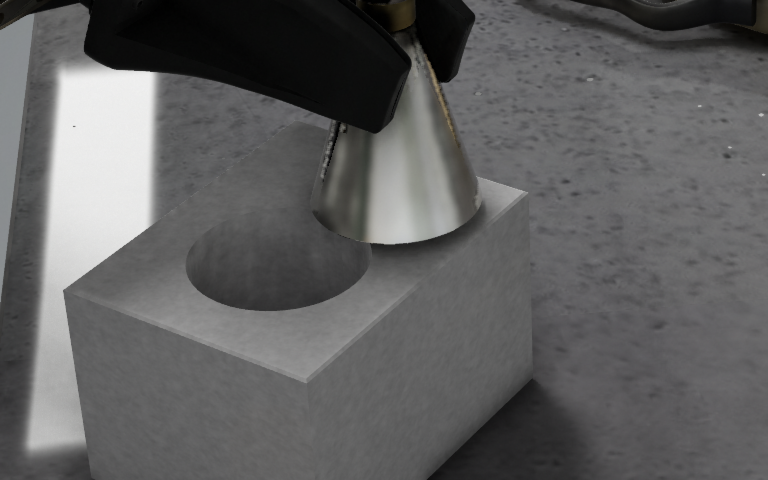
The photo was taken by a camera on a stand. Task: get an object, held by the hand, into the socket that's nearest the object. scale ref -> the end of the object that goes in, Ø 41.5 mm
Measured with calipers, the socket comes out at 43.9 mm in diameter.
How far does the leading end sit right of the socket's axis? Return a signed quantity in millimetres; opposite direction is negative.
+29.0
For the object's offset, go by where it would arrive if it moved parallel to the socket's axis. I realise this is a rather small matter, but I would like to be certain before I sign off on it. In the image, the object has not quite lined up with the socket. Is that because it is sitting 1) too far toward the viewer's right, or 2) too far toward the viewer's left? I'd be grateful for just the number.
1
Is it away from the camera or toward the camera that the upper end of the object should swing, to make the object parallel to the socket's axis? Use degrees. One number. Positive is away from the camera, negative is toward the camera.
-1
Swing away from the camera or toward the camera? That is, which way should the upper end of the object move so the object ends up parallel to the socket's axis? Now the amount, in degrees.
Toward, 1°
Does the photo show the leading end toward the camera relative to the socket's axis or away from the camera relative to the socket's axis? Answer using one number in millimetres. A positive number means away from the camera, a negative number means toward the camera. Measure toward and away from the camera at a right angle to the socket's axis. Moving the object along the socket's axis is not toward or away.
+18.0
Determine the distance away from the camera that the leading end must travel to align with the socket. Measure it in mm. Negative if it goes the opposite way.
-18.0
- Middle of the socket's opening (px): (278, 257)
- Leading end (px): (396, 199)
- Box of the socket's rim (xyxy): [186, 207, 371, 311]
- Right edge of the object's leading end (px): (481, 193)
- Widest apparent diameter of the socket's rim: 186 px
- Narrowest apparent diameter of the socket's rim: 102 px
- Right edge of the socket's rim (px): (371, 250)
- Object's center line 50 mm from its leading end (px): (386, 12)
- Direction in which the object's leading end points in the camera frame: [0.05, 0.85, 0.53]
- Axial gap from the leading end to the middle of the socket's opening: 2.6 mm
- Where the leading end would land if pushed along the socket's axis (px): (396, 208)
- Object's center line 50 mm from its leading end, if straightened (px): (385, 14)
